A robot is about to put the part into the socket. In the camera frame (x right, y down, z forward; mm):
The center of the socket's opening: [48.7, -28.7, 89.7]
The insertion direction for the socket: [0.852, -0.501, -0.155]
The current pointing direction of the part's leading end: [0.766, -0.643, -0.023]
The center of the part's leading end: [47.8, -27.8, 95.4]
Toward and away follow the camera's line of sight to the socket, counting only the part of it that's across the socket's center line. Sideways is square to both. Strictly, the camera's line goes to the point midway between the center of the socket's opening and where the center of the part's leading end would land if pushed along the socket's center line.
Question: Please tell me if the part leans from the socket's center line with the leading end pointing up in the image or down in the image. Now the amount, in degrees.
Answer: up, 9.6°
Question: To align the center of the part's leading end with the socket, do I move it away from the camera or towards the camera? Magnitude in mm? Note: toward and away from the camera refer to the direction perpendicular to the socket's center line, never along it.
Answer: towards, 5.4 mm
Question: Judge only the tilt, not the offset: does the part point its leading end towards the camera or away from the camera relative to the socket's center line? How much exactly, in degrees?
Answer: away, 7.6°
